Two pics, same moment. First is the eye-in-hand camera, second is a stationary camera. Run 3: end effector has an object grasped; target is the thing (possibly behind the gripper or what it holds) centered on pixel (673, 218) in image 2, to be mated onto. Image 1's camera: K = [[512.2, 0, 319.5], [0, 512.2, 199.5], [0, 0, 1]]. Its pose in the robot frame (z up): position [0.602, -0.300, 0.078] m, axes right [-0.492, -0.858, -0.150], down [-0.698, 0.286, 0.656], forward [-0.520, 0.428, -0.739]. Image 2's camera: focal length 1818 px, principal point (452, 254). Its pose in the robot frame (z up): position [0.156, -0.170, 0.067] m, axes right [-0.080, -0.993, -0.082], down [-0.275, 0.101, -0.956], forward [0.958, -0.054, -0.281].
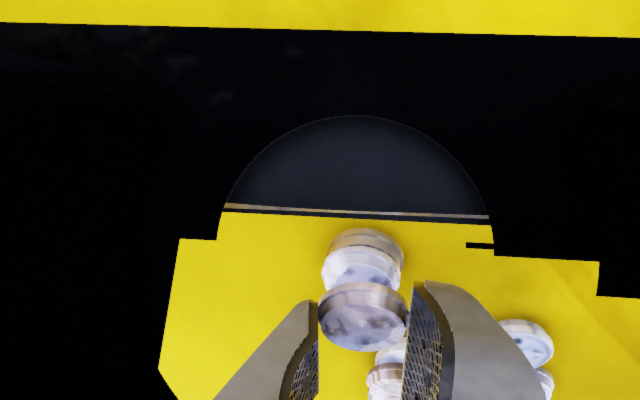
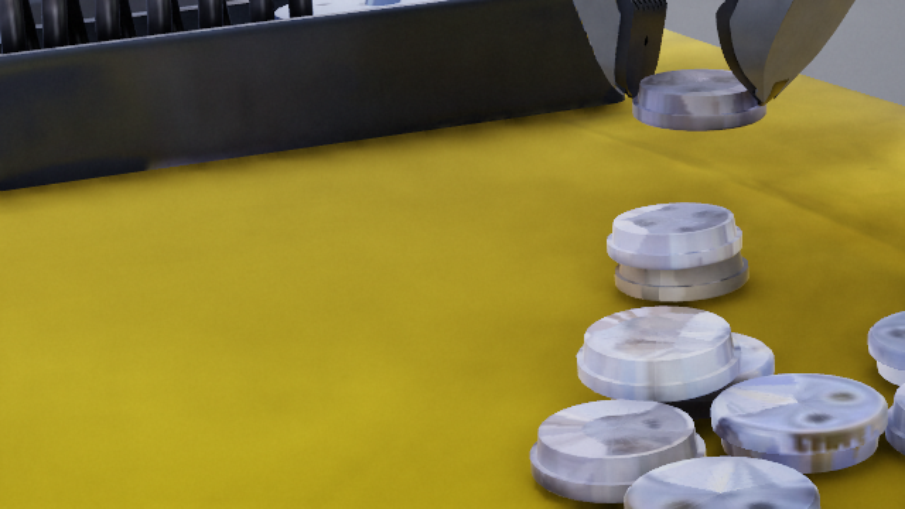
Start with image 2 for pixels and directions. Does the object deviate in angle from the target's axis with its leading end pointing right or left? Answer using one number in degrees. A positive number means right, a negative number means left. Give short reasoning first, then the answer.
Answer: Leading end at (699, 114)
10 mm back along its center line: (699, 64)
If it were straight, that would be at (697, 64)
The difference has a component of 2.4 px right
At about 5.23 px/mm, that's 2.4 / 5.23 = 0.5 mm
Its tail end leans asin(0.5 / 10) = 3° that way, so its leading end points left
Final answer: -3

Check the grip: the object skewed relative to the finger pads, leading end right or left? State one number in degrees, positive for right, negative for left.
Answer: 0

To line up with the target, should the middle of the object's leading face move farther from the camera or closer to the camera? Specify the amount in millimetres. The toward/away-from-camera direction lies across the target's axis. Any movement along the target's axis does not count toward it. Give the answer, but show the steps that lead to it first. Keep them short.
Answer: Image 2: leading end at (699, 114), target at (673, 218)
Image 1: leading end at (363, 309), target at (359, 287)
Let g be the gap along the axis, d the offset away from image 2's camera, and s the offset to the right in image 2
s ≈ 5.9 mm
In image 2 it looks 19.8 mm out along the axis: 0.96 g + 0.27 d = 19.8
In image 1 it looks 6.0 mm out along the axis: 0.78 g - 0.59 d - 0.22 s = 6.0
Solving: g = 17.6 mm, d = 10.9 mm
Final answer: Closer, 10.9 mm
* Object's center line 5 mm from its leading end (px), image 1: (362, 324)
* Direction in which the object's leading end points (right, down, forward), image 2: [0.04, 0.95, 0.32]
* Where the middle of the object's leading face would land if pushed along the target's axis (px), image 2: (703, 201)
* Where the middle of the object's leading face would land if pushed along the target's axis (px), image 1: (368, 262)

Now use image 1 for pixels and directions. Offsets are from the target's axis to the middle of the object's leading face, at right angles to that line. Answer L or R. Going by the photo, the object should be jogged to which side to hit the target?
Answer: L

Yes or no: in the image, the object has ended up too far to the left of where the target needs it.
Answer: No
